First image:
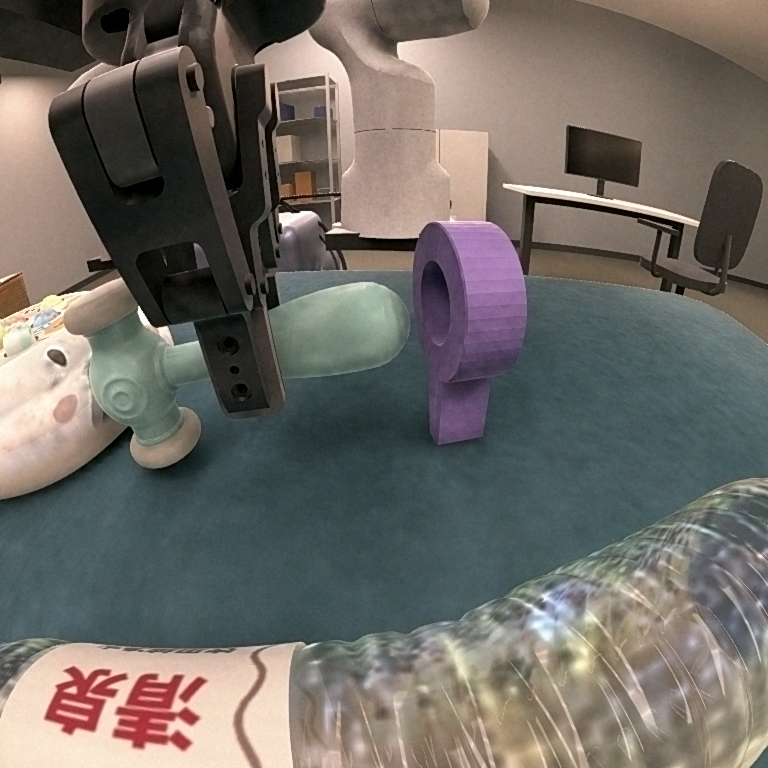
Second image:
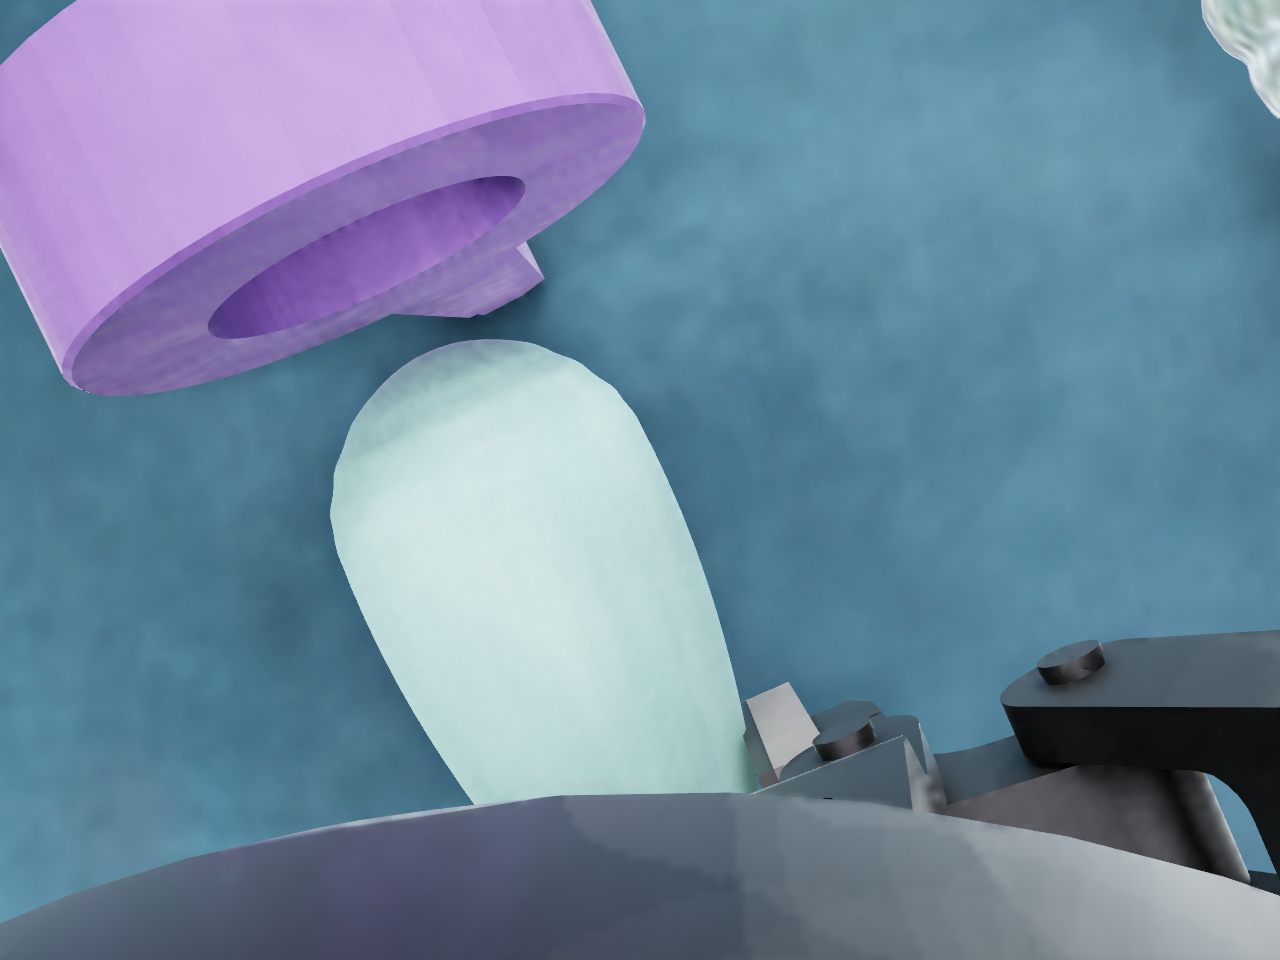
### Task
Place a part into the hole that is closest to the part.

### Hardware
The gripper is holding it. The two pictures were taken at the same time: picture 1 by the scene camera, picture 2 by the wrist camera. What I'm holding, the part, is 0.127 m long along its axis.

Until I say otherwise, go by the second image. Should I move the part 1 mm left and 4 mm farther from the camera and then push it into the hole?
No. That move goes the wrong way. Swing the part's rear end 6° closer to the camera, pivoting on its leading end. Move the part 1 mm left and 4 mm closer to the camera. Then guide it straight in.
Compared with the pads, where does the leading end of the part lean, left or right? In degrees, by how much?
Left, 1°
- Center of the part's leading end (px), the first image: (409, 316)
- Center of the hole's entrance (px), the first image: (434, 302)
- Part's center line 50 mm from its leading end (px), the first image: (271, 343)
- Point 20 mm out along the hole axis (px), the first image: (379, 307)
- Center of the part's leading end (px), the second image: (427, 352)
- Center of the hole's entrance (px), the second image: (370, 260)
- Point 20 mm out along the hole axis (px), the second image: (463, 451)
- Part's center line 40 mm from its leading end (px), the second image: (599, 720)
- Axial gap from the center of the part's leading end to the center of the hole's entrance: 9 mm
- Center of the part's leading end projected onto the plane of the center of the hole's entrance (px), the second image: (384, 264)
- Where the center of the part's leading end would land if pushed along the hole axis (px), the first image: (434, 314)
